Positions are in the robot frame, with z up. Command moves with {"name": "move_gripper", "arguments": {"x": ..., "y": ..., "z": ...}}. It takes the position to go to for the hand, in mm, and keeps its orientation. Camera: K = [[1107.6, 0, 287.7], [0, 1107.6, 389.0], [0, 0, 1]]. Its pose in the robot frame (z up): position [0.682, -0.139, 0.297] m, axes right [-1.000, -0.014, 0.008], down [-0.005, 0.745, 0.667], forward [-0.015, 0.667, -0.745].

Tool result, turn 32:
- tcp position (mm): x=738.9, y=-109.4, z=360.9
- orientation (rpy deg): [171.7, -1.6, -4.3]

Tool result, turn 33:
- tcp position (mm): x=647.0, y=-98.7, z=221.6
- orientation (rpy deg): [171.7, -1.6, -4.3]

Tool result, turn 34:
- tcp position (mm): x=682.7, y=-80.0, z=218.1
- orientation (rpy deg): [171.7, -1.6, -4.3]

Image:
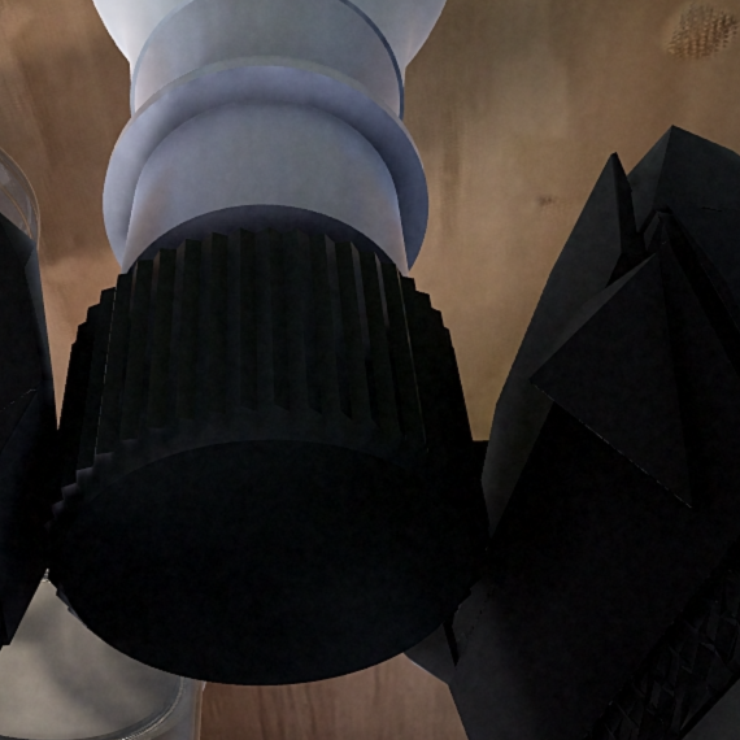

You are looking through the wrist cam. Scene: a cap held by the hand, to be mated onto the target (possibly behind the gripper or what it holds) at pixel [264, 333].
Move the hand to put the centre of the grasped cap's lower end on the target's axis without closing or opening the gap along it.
{"name": "move_gripper", "arguments": {"x": 682.6, "y": -79.9, "z": 218.1}}

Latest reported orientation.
[171.7, -1.6, -4.3]

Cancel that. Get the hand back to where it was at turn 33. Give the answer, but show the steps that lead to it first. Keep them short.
Now at x=682.7, y=-80.0, z=218.1
Move by x=-35.7, y=-18.7, z=3.5
x: 682.7 - 35.7 = 647.0
y: -80.0 - 18.7 = -98.7
z: 218.1 + 3.5 = 221.6
Answer: {"name": "move_gripper", "arguments": {"x": 647.0, "y": -98.7, "z": 221.6}}
